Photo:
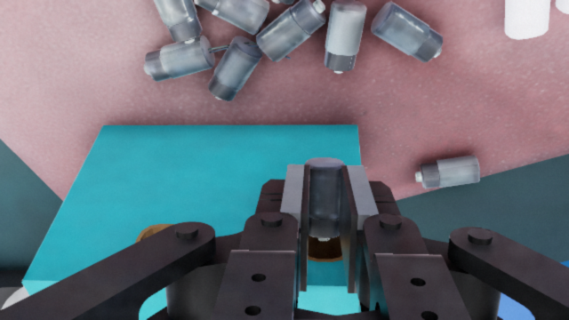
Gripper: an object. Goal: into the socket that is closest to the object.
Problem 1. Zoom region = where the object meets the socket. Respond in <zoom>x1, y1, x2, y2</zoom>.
<zoom>260, 140, 410, 290</zoom>
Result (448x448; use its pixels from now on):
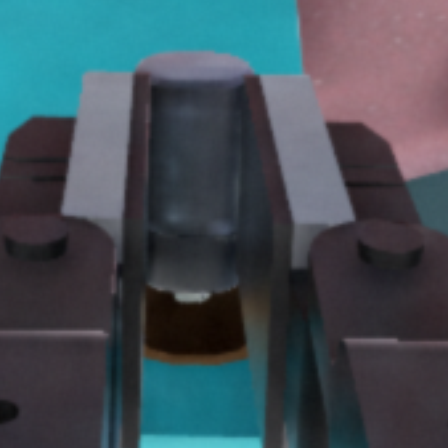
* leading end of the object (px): [190, 295]
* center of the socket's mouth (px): [193, 308]
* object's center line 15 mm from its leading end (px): [192, 168]
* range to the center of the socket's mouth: 17.2 cm
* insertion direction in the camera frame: [0.04, 0.75, 0.66]
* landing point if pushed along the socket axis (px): [190, 310]
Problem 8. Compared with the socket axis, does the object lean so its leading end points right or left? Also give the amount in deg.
0°
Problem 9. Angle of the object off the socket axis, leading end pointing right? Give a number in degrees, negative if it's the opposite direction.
0
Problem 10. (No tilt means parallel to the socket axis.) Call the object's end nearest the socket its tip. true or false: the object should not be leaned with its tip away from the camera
false
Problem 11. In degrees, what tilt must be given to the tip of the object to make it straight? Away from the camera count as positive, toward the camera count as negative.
+22°
